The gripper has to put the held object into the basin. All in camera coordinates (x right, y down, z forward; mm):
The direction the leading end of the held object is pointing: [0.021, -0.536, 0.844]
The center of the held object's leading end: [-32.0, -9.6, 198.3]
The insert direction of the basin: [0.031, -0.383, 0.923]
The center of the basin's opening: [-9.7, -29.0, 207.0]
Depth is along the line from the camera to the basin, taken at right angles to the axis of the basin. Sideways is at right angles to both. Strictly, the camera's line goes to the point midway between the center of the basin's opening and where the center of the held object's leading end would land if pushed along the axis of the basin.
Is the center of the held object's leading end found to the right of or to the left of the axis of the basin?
Left

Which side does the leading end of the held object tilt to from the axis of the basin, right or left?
Left

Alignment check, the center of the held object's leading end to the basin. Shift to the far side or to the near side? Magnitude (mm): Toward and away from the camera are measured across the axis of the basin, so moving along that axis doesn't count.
Near side, 22.3 mm

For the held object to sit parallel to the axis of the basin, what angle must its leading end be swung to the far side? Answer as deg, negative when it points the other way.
+9
